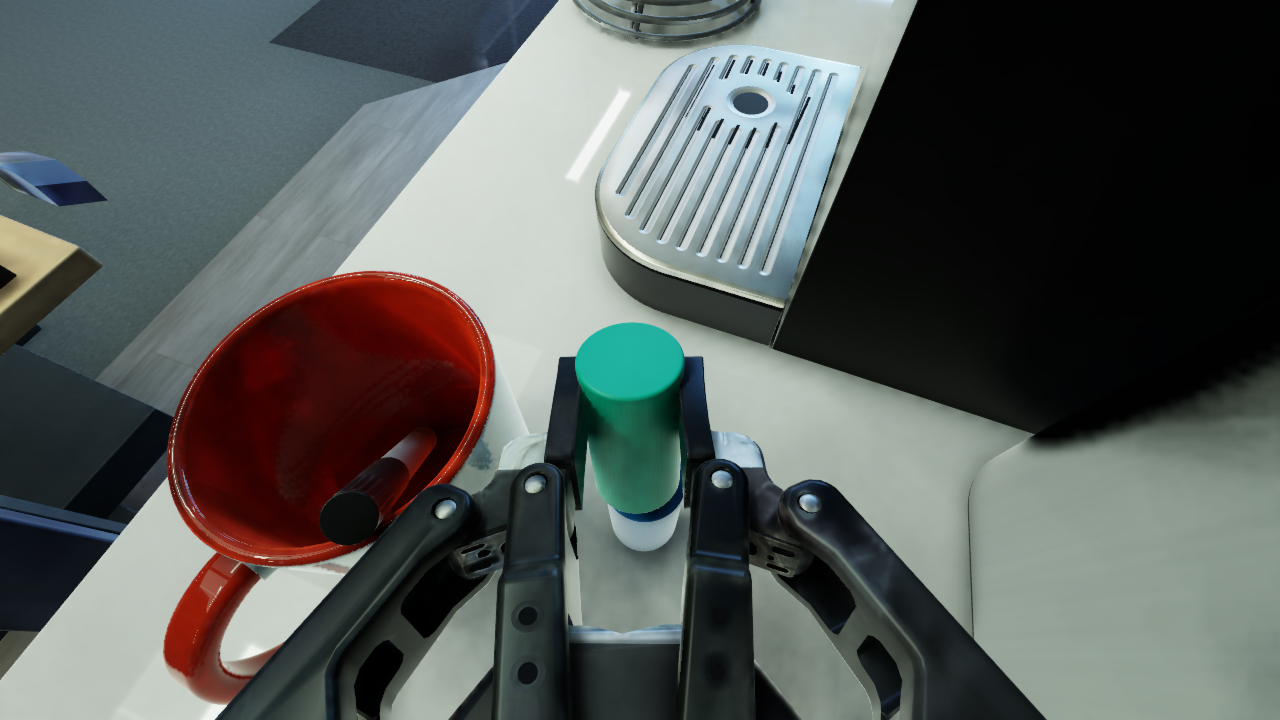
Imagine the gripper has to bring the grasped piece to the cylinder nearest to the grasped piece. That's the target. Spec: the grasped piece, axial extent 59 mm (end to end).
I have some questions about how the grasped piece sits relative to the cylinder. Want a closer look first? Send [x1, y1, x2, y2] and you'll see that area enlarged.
[480, 290, 760, 570]
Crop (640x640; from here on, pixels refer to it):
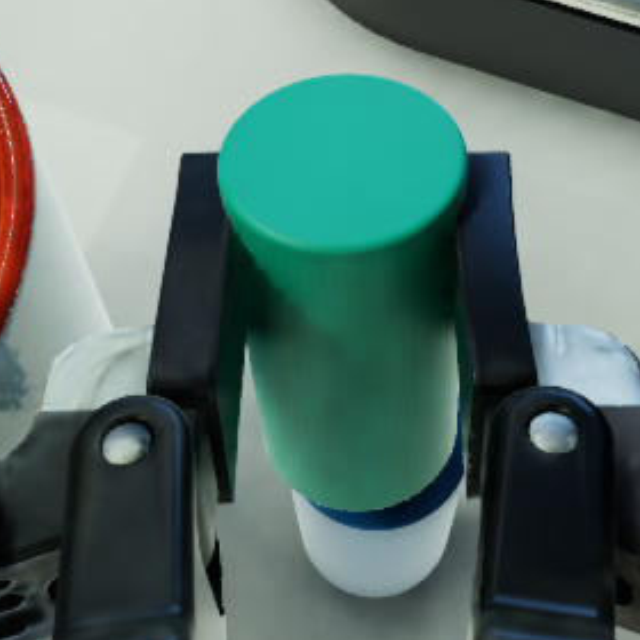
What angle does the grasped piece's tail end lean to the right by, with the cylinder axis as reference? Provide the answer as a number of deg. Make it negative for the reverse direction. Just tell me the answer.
-1
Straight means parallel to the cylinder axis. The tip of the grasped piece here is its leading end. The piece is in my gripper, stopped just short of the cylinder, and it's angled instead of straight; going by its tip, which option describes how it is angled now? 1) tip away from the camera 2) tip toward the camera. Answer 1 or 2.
2
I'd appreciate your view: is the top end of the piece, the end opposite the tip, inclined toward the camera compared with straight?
No
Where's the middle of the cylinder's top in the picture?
[376, 432]
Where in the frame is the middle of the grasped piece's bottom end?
[359, 424]
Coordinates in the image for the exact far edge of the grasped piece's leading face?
[359, 345]
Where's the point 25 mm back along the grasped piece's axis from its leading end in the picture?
[353, 327]
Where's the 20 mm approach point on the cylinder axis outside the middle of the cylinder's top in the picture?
[376, 391]
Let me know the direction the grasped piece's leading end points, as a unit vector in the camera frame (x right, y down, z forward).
[0.03, 0.69, 0.72]
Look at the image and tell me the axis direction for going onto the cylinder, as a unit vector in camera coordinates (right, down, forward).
[0.01, 0.49, 0.87]
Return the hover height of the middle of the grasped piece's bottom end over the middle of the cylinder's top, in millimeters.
4.2
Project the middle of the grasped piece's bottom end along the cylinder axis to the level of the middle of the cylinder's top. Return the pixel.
[360, 432]
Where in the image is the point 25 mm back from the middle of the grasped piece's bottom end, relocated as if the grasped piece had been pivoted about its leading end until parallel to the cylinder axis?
[357, 369]
